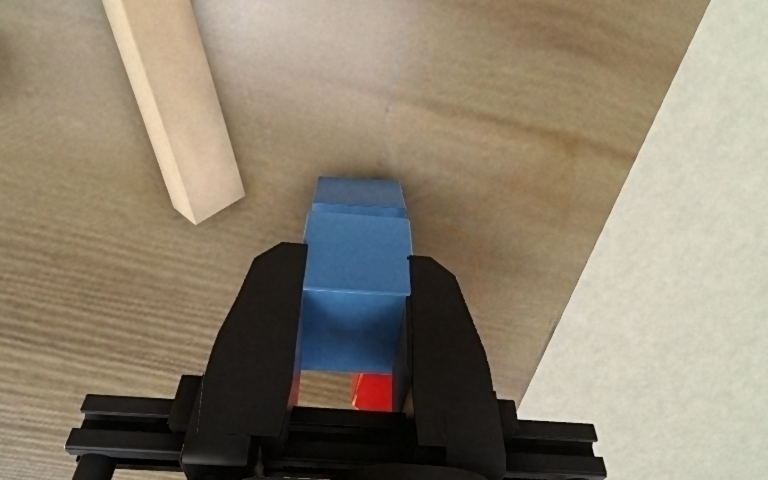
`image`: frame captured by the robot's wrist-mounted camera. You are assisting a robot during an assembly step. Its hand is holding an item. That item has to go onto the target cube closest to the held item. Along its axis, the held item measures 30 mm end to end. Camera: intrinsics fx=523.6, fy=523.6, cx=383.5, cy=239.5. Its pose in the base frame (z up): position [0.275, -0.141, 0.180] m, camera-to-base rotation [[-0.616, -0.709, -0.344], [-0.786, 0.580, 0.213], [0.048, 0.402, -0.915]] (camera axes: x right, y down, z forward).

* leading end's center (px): (355, 255)
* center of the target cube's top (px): (356, 249)
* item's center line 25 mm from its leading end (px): (352, 320)
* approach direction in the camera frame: [-0.05, -0.40, 0.91]
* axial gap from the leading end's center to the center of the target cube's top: 18 mm
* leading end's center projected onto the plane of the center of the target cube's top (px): (355, 229)

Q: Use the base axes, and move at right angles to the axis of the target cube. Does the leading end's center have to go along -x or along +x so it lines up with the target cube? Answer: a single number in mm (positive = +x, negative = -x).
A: -6

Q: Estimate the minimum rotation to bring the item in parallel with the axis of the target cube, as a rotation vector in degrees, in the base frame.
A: [10, 10, 0]

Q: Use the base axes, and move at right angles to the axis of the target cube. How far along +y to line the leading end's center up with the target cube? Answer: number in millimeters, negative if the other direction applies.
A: 4

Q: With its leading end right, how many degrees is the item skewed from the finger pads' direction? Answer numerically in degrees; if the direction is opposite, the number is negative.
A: -1

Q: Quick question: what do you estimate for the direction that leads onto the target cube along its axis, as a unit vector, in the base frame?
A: [0.00, 0.00, -1.00]

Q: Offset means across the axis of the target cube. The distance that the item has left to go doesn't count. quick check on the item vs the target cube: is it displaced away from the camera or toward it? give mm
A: toward the camera, 7 mm

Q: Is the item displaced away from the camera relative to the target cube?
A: No

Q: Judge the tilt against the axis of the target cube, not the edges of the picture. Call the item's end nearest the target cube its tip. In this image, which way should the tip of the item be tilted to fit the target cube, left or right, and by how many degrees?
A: Left, 2 degrees

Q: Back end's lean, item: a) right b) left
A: b

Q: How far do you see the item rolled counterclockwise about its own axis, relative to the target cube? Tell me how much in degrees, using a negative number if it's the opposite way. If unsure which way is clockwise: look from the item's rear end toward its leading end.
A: -1

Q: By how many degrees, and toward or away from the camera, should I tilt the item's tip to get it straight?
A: 14 degrees, away from the camera.

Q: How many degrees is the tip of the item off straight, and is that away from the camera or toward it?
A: 14°, toward the camera
